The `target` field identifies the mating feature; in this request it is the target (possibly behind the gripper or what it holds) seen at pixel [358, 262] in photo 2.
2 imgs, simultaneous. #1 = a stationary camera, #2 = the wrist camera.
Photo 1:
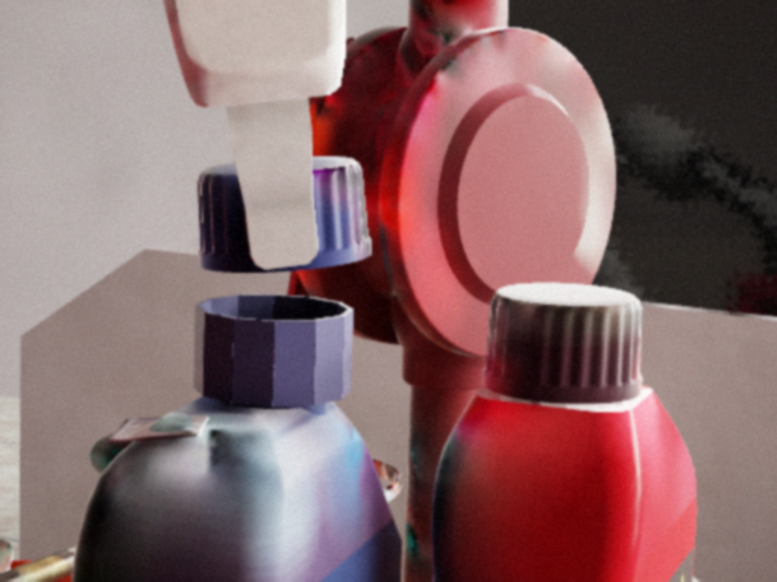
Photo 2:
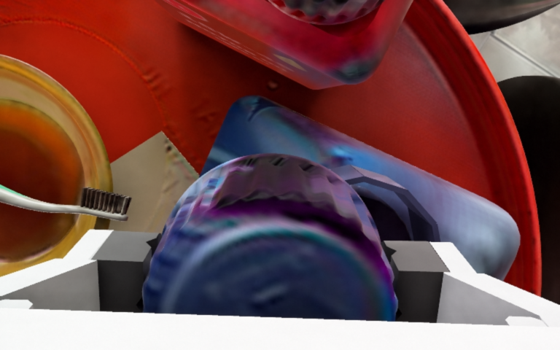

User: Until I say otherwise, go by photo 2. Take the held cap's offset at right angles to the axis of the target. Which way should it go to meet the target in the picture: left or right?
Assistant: Right
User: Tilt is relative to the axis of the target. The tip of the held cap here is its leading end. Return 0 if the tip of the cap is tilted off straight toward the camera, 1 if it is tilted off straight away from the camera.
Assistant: 0
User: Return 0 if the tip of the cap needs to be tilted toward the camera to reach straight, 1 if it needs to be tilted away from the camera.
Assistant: 1
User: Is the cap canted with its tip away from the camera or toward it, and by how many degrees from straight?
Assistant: Tip toward the camera, 5.3°
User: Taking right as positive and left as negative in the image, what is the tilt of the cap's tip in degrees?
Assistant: 2.3°
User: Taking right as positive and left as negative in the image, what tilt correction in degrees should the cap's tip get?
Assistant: -2.3°
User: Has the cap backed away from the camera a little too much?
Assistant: No
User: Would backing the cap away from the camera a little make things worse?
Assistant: No
